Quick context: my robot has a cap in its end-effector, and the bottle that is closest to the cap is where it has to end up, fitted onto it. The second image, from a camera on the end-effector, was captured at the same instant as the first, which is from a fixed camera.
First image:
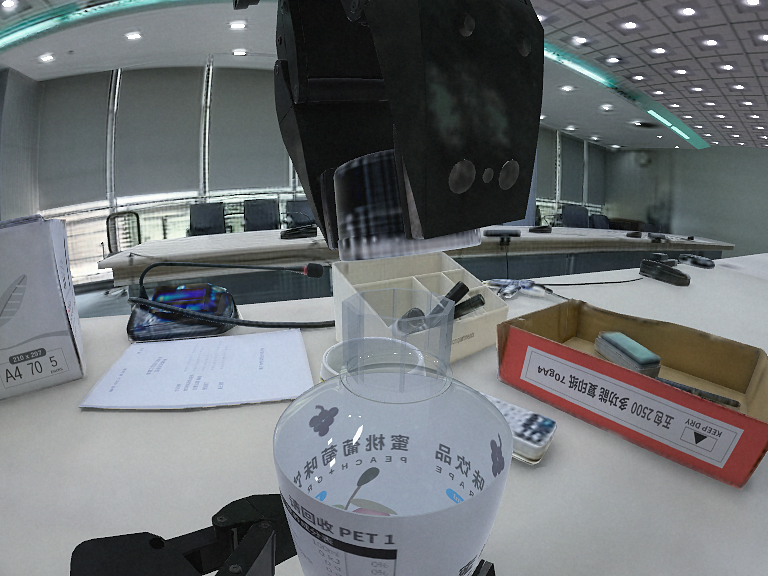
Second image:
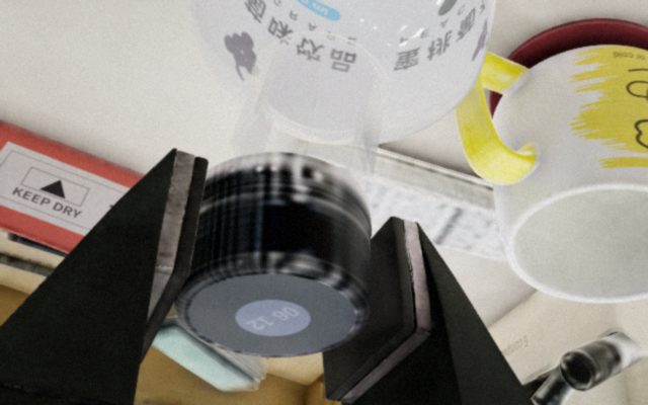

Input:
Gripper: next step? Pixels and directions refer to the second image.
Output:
Swing the cap's back end 10° left, pivoting on its leading end. Shift the cap 1.4 mm right and 1.9 mm toward the camera. Then guide it straight on.
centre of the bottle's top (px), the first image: [399, 301]
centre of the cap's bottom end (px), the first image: [411, 251]
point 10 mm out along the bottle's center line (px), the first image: [400, 258]
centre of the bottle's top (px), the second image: [300, 160]
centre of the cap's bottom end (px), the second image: [277, 213]
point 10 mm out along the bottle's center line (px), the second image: [289, 202]
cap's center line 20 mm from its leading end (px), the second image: [272, 317]
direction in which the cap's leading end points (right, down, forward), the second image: [-0.01, -0.78, 0.62]
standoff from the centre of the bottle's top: 11.5 mm
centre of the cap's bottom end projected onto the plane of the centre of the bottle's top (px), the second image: [291, 164]
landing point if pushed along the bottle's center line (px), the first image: [409, 300]

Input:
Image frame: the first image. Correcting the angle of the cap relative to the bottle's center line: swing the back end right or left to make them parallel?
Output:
right

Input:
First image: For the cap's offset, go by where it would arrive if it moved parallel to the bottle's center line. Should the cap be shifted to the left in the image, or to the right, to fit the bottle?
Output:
It should be shifted to the left.

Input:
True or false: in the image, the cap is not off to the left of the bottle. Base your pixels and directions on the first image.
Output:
True
